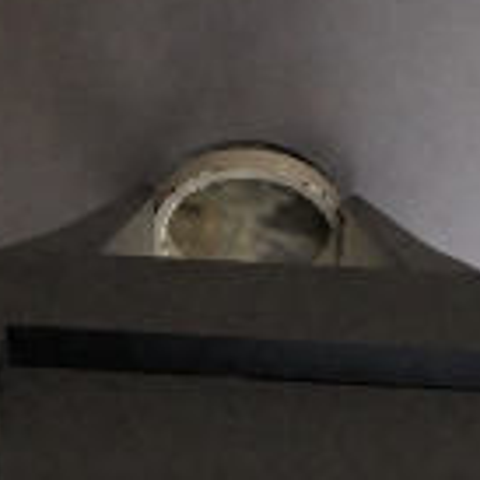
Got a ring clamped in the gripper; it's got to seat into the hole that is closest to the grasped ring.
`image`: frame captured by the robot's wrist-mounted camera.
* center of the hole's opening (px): [247, 218]
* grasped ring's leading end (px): [249, 222]
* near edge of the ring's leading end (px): [253, 148]
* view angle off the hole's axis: 48°
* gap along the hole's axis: 2 mm
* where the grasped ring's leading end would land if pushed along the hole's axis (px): [249, 210]
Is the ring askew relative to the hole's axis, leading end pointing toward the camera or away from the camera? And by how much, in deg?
toward, 4°
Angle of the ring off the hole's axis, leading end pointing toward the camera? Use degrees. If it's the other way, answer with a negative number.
4
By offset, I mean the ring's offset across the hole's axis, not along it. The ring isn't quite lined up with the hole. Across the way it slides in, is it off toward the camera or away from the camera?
toward
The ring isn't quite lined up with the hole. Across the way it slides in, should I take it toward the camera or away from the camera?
away
